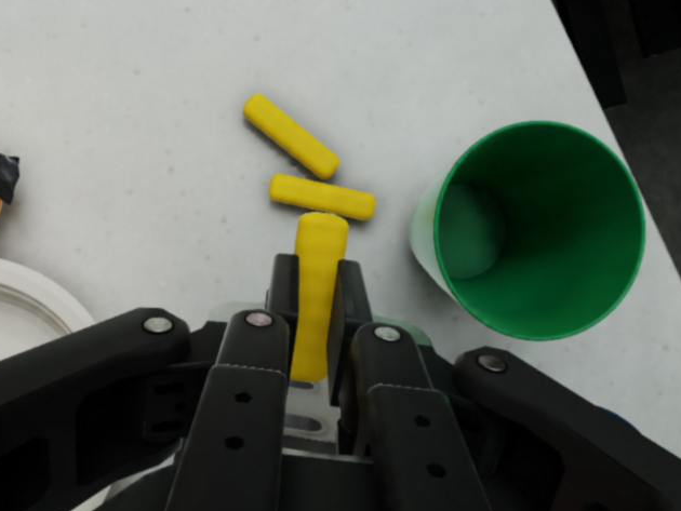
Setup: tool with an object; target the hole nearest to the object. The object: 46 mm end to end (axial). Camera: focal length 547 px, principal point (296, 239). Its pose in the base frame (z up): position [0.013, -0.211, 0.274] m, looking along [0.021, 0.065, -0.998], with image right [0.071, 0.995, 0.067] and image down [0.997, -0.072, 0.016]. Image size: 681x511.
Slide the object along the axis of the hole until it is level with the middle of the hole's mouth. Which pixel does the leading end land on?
(294, 426)
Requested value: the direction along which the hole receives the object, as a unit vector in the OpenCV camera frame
[-0.17, 0.99, 0.00]
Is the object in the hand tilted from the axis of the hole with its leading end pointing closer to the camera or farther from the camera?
Farther
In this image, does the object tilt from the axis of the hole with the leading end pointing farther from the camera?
Yes
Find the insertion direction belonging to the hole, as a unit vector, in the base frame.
[0.97, -0.24, 0.00]
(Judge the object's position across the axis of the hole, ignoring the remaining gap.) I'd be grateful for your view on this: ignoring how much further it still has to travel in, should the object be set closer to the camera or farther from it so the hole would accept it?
farther
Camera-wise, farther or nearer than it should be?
Nearer
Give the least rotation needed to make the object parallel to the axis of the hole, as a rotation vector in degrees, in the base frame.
[-1, -3, -2]
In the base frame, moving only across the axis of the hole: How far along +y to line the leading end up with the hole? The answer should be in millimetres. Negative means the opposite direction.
+0.3
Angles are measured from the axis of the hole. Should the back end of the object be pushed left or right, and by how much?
Right, 2°
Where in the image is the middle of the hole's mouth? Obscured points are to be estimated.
(294, 421)
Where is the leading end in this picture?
(302, 379)
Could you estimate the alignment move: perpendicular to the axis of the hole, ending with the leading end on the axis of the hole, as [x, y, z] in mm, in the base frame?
[0.1, 0.3, -3.8]
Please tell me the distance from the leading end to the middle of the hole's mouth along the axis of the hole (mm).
13.0
